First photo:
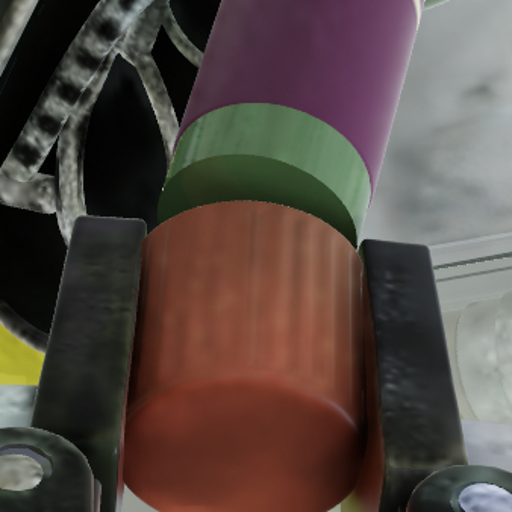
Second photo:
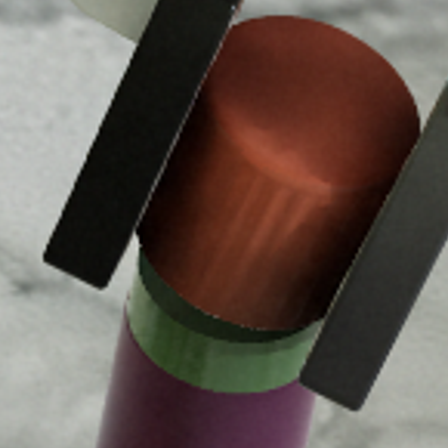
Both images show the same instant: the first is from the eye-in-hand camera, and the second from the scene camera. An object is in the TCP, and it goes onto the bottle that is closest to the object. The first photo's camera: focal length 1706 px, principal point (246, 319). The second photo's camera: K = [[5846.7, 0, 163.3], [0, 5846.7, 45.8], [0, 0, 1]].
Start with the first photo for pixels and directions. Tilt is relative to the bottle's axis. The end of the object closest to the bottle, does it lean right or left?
It leans left.

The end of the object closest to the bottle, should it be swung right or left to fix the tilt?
It should be swung right.

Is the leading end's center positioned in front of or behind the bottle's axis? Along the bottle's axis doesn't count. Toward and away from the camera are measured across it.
behind

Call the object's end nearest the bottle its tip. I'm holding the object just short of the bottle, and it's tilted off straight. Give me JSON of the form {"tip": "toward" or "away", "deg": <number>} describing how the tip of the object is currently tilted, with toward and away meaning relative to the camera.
{"tip": "away", "deg": 3}
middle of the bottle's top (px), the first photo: (256, 230)
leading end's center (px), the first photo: (246, 286)
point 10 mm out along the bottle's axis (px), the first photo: (234, 303)
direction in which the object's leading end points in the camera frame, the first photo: [0.03, -0.74, 0.67]
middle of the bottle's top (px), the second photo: (236, 268)
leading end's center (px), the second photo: (244, 239)
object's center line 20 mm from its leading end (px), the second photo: (306, 111)
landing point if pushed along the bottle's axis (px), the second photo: (236, 280)
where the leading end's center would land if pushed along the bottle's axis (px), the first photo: (259, 243)

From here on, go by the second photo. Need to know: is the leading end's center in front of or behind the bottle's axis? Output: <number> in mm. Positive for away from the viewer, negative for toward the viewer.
-1.7

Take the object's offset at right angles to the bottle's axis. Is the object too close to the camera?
Yes.
